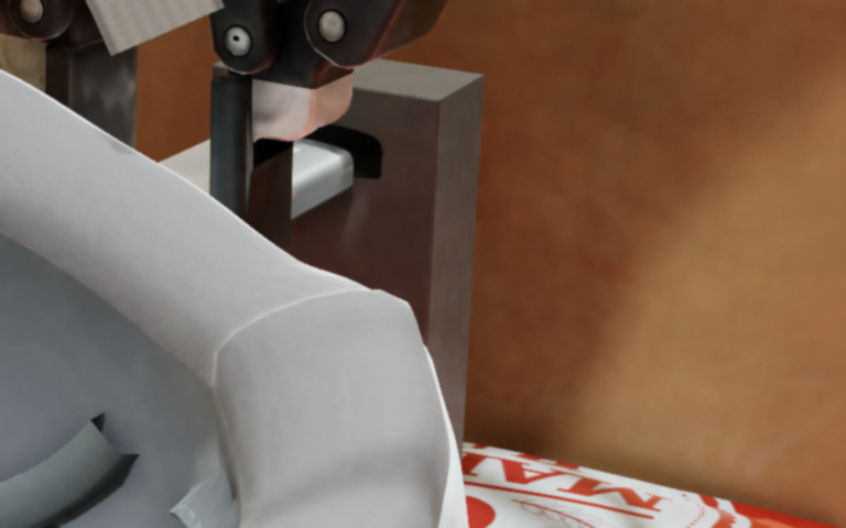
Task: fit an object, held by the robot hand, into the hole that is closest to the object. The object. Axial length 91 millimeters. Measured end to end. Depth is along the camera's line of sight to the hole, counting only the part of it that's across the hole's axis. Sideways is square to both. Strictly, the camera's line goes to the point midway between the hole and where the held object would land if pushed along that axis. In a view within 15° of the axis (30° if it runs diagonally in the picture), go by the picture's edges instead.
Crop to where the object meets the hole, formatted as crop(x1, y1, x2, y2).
crop(130, 0, 470, 340)
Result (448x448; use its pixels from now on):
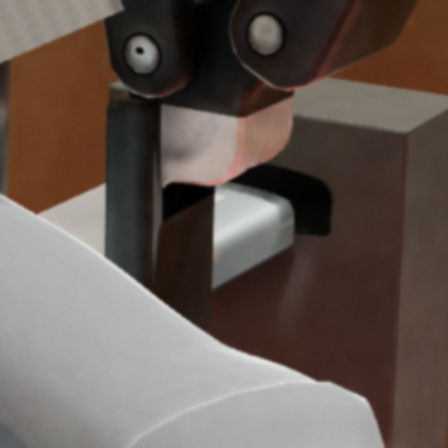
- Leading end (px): (208, 207)
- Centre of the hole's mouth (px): (239, 193)
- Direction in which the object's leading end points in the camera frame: [0.40, -0.28, 0.87]
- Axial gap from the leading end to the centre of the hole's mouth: 1.7 mm
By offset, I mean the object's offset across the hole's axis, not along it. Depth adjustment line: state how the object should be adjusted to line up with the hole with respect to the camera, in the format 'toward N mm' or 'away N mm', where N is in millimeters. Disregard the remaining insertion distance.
toward 5.4 mm
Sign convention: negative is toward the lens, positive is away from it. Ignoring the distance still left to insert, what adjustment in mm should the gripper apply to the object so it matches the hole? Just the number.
-5.4
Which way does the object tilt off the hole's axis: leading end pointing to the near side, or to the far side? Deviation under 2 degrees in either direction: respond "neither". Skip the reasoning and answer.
neither
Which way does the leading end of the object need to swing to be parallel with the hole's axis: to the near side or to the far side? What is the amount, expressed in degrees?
0 degrees
